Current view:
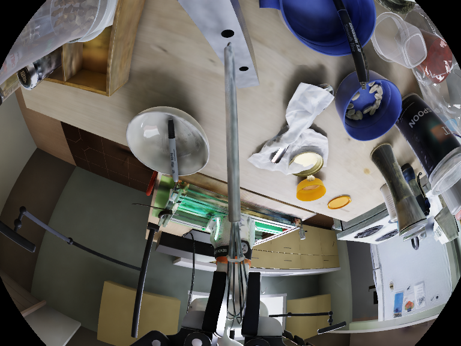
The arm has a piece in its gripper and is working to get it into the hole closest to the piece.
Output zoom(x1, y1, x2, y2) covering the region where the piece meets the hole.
zoom(180, 10, 280, 110)
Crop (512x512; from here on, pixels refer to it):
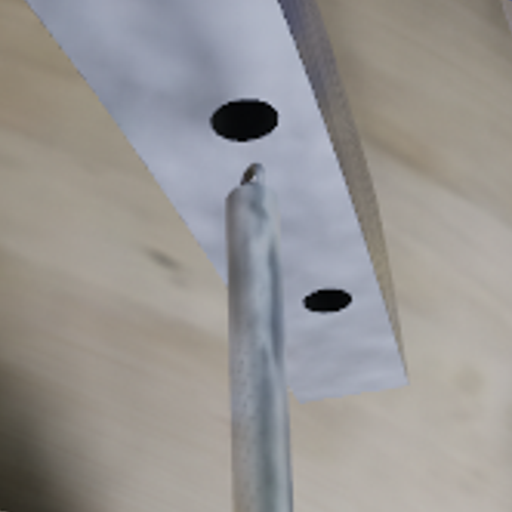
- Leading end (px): (250, 167)
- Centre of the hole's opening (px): (244, 120)
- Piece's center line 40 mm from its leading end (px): (262, 465)
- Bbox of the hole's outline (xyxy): [210, 99, 278, 141]
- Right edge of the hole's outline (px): (279, 117)
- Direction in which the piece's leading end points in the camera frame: [-0.03, -1.00, -0.01]
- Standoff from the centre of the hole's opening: 8 mm
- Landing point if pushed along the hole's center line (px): (244, 120)
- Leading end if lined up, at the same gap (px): (250, 168)
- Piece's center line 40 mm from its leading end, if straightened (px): (284, 468)

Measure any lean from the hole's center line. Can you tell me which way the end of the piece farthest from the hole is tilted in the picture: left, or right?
Left

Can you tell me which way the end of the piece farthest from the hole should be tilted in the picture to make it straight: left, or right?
Right

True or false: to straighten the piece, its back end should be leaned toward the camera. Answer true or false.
false
